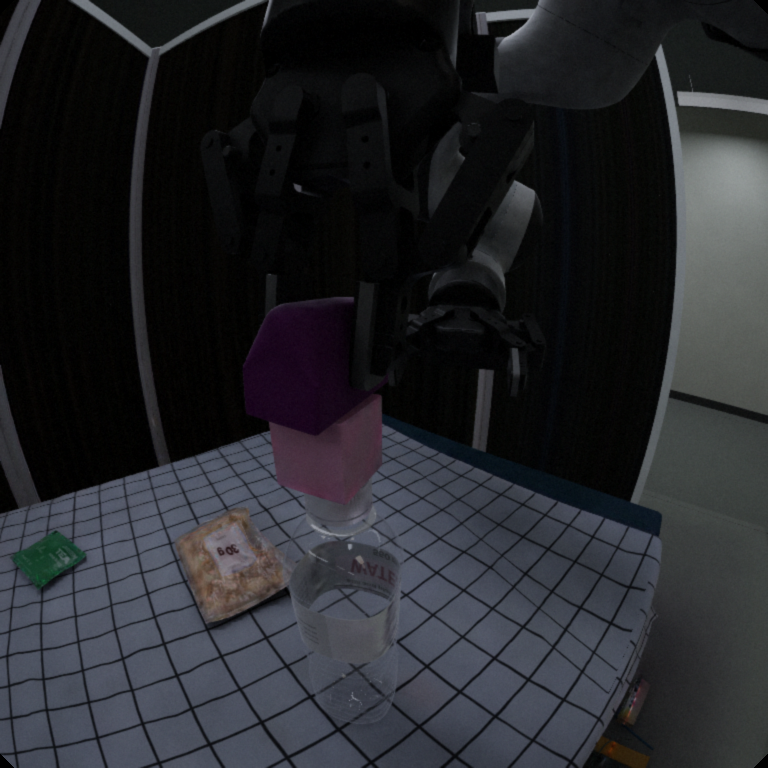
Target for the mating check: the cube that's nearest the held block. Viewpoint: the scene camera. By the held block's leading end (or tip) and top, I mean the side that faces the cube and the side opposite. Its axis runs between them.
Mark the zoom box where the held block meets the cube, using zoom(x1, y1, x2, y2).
zoom(140, 210, 390, 460)
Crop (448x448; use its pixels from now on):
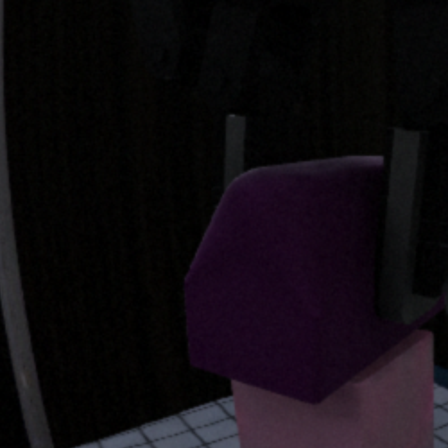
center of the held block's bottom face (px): [330, 333]
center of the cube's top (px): [334, 342]
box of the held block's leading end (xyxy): [184, 284, 446, 408]
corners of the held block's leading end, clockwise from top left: [184, 364], [339, 284], [446, 307], [317, 408]
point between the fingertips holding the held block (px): [334, 263]
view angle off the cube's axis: 70°
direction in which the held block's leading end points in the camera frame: [-0.09, 0.94, 0.34]
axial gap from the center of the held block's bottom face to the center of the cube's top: 2.2 mm
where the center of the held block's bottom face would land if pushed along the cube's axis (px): [331, 342]
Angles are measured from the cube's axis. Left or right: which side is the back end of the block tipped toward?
Right
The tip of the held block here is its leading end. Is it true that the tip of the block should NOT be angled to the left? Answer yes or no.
yes
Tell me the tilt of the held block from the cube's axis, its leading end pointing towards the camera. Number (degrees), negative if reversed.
-4
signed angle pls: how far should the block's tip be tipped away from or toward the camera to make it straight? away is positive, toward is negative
-4°
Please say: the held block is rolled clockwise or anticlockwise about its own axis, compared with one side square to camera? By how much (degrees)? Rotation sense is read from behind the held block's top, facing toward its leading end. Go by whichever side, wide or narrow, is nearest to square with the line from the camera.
30° clockwise
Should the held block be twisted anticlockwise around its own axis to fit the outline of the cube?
no
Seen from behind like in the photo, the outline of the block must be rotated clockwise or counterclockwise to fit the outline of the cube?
clockwise
